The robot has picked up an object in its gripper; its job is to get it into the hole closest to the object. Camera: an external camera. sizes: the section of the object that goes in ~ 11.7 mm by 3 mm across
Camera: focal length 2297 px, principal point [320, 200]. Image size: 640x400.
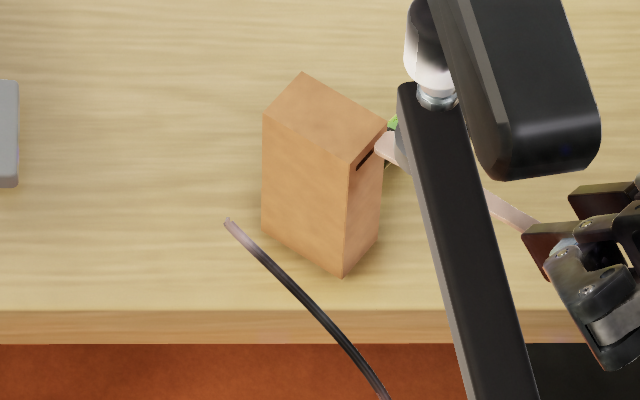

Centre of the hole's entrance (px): [365, 158]
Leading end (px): [379, 139]
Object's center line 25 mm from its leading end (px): [434, 171]
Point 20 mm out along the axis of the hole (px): [408, 184]
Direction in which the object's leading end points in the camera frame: [-0.81, -0.49, 0.32]
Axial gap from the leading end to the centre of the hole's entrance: 1.0 mm
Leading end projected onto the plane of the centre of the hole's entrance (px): [377, 138]
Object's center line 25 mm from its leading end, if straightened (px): [433, 171]
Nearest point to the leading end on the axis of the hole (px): [367, 160]
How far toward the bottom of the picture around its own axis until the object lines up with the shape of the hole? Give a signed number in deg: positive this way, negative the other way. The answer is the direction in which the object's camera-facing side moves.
0
